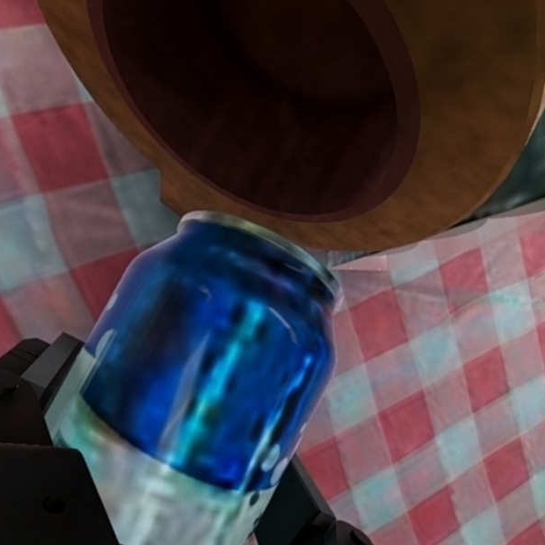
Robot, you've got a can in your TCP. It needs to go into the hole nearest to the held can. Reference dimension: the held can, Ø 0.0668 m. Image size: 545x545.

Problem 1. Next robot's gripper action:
Shift the can 2.31 cm left and 2.71 cm closer to the camera. Then slide it straight in.
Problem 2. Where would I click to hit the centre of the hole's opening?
[240, 117]
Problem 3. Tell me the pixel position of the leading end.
[259, 266]
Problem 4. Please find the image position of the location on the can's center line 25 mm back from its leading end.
[220, 338]
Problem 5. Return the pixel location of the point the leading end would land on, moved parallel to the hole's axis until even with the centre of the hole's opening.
[287, 215]
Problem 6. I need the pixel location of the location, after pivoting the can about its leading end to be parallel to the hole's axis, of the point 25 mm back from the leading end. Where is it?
[219, 337]
